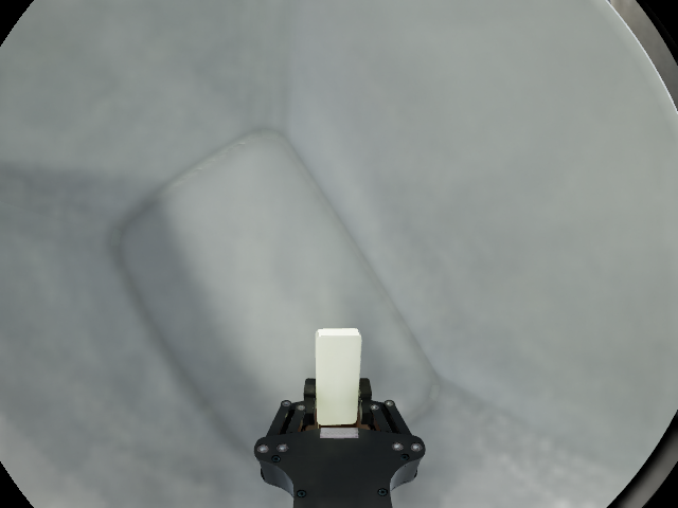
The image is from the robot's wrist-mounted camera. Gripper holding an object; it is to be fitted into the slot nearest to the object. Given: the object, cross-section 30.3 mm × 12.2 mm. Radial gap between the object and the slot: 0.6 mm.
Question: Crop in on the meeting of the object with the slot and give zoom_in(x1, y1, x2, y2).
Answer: zoom_in(240, 280, 430, 470)
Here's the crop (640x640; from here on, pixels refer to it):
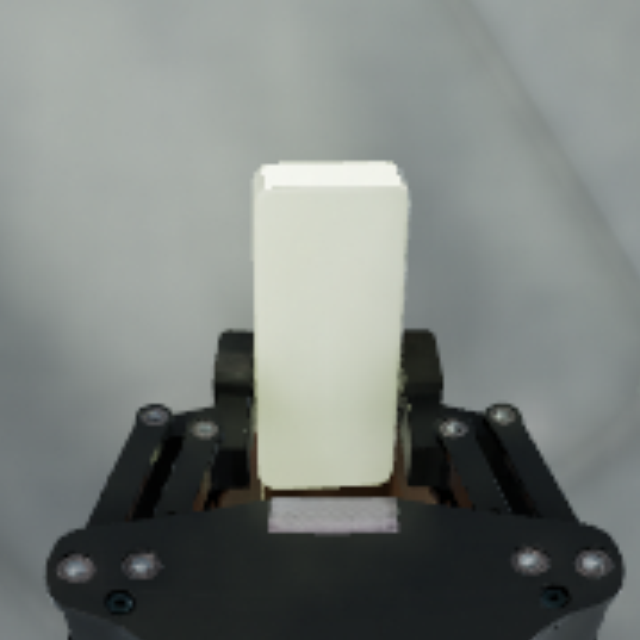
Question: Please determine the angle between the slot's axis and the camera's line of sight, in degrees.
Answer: 38 deg
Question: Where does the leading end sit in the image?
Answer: (324, 473)
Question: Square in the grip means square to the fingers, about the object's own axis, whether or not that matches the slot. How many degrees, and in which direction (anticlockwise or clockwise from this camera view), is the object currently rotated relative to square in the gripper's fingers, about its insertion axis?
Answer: 3°, anticlockwise
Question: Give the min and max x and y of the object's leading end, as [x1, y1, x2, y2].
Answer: [262, 454, 389, 492]
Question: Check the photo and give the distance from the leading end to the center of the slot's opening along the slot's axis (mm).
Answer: 3.7 mm
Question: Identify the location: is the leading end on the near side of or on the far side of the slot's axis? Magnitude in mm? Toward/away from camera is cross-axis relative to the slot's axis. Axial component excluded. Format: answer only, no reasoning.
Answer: Far side, 2.8 mm
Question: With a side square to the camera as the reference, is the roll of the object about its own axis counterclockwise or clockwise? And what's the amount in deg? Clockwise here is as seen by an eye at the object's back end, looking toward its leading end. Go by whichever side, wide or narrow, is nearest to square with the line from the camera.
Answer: Counterclockwise, 5 deg
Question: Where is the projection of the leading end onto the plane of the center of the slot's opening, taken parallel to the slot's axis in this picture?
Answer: (324, 483)
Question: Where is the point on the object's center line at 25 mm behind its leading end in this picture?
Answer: (326, 392)
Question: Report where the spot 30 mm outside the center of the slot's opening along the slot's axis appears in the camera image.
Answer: (332, 407)
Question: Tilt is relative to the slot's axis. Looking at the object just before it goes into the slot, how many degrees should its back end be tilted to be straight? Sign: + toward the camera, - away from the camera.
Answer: +8°
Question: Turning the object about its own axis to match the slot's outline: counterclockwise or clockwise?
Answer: Counterclockwise
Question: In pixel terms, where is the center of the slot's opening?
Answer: (331, 492)
